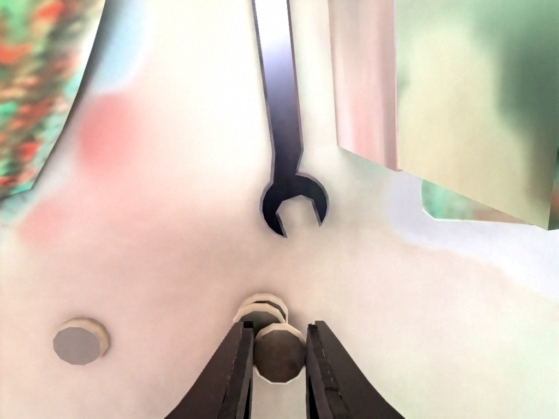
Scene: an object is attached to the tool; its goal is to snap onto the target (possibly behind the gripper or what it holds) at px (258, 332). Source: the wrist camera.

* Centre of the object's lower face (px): [279, 351]
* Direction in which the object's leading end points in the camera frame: [-0.01, 0.11, 0.99]
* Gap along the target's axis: 0.0054 m
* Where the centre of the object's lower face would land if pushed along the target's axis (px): [278, 338]
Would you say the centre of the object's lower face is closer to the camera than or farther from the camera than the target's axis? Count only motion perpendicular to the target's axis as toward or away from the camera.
Farther
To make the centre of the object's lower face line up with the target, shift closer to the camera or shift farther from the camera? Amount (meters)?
0.0028 m closer
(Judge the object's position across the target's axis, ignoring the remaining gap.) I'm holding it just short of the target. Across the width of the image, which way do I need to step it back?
To the left.
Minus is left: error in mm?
5.8 mm
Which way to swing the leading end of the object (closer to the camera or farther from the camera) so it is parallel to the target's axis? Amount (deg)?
22.5° closer
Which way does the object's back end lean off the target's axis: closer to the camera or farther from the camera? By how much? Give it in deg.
22.5° closer
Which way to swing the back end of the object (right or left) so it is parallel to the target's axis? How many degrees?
1.7° right
